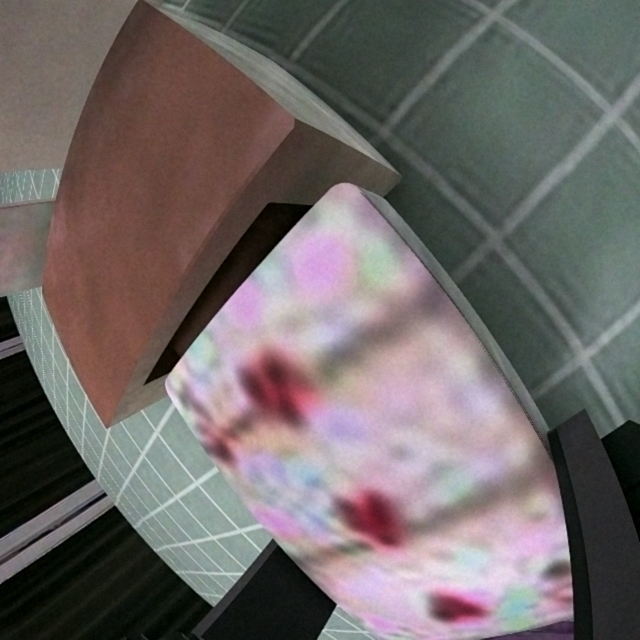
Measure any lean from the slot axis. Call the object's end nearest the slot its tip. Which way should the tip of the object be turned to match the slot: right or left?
Left
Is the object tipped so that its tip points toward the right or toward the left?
Its tip points toward the right.
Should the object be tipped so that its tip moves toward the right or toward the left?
Its tip should move toward the left.
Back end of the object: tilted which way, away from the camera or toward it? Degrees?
Toward the camera, 3°
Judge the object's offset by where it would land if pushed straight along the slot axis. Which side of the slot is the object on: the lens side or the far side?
the lens side
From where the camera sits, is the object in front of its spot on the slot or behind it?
in front
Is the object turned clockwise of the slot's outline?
Yes.
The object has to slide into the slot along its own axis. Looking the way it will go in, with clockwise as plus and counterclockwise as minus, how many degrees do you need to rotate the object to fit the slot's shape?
-2°
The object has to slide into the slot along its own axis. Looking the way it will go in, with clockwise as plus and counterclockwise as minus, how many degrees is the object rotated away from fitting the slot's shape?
+2°
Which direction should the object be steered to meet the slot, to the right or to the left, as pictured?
It should be steered to the left.
